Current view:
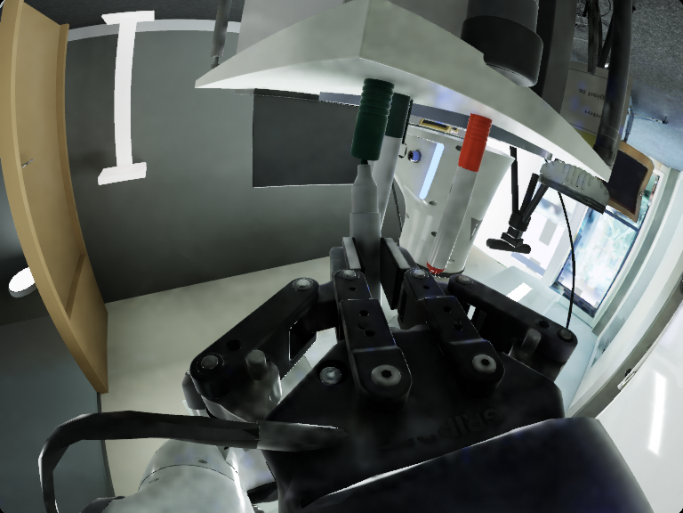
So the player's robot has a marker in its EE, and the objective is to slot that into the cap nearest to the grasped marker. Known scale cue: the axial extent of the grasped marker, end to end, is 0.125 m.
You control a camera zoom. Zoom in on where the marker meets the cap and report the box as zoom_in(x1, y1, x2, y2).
zoom_in(330, 130, 430, 230)
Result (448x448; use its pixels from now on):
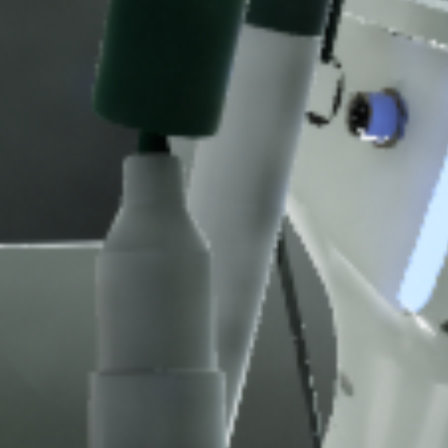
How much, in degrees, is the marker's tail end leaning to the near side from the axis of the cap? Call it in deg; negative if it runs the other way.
22
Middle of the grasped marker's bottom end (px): (152, 125)
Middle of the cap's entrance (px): (154, 120)
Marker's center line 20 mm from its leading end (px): (156, 288)
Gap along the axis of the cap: 0.6 mm
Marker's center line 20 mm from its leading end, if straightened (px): (124, 279)
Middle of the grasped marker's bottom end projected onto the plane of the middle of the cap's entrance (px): (153, 120)
